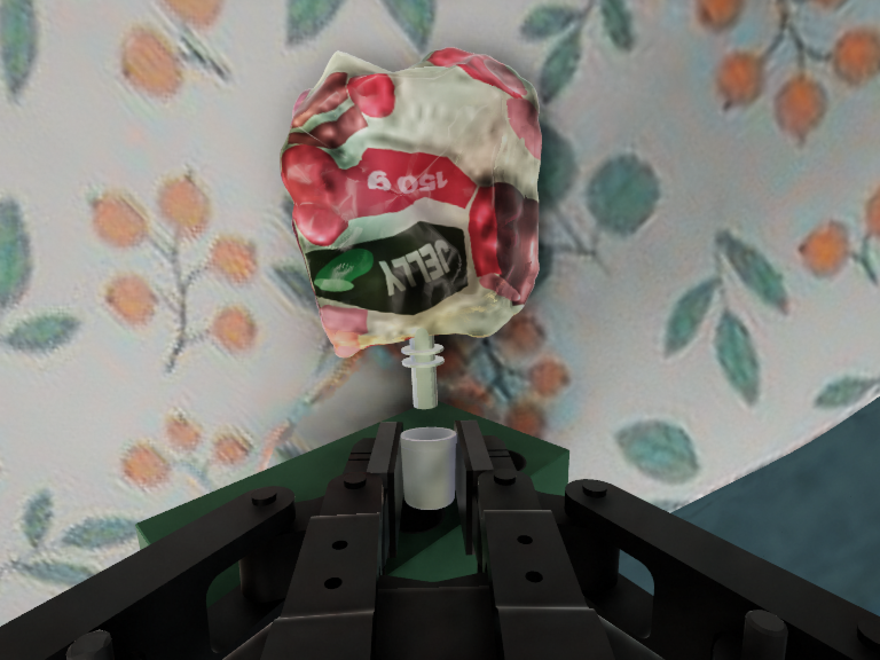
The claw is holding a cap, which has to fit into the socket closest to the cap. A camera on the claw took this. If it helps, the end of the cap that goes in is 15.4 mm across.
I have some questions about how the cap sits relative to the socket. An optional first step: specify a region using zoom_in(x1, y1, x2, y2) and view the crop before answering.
zoom_in(350, 390, 520, 560)
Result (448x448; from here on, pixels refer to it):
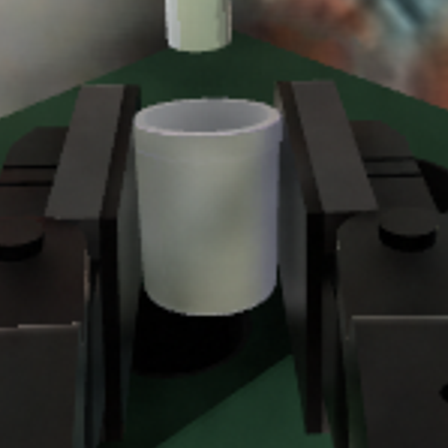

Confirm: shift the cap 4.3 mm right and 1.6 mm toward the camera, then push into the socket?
No. That move goes the wrong way. Tilt the cap's tail end 13° toward the camera, pivoting on its leading end. Shift the cap 4.3 mm left and 1.6 mm toward the camera. Then slide it straight in.
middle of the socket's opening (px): (172, 326)
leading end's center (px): (210, 294)
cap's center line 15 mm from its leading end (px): (207, 160)
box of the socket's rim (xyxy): [98, 284, 245, 374]
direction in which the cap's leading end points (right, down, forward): [0.02, 1.00, 0.04]
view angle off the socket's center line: 55°
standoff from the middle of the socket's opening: 2.7 mm
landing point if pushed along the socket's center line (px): (211, 315)
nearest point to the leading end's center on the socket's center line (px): (171, 305)
